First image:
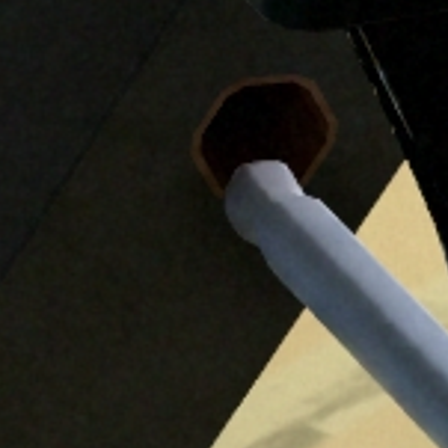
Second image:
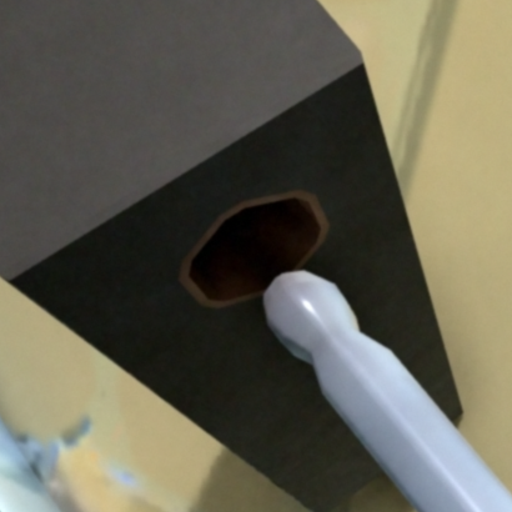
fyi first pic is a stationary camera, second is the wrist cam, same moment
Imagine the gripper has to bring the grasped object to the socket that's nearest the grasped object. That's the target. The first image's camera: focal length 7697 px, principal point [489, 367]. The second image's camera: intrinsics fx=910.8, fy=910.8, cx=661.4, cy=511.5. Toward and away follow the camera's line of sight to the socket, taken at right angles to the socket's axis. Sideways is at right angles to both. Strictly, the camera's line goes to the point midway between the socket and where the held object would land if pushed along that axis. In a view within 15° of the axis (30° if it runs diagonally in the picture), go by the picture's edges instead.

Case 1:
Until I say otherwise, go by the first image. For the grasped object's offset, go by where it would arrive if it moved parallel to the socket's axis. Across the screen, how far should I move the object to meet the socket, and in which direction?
3.0 mm to the right

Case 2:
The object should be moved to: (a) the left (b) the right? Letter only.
b

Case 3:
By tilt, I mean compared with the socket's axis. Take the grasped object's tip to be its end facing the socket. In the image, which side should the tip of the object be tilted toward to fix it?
Right

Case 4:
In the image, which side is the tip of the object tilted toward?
Left

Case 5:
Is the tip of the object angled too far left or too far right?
Too far left

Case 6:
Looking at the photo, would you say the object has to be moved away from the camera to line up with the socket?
No

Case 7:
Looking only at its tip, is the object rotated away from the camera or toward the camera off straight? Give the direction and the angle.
Away from the camera, 7°

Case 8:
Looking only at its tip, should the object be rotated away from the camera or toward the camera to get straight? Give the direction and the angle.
Toward the camera, 7°
